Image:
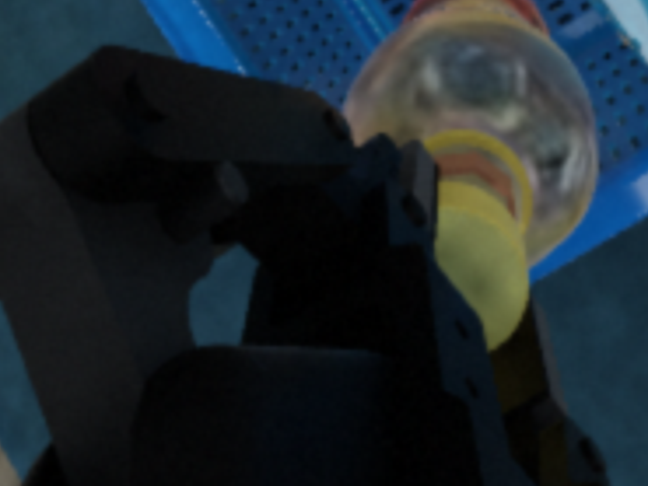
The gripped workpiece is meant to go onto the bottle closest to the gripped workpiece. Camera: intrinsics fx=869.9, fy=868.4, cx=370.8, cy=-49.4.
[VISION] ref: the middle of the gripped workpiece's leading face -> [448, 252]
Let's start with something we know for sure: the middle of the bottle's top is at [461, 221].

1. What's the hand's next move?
Shift the gripped workpiece 2 mm to the right and 2 mm nearer to the camera. Then push it straight on.
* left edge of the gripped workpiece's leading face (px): [373, 242]
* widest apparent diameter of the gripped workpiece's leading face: 154 px
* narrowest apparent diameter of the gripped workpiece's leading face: 143 px
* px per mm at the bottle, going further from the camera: 4.7
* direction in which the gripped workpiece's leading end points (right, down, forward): [0.13, -0.11, 0.99]
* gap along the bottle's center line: 12 mm
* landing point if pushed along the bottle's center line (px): [450, 227]
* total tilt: 2°
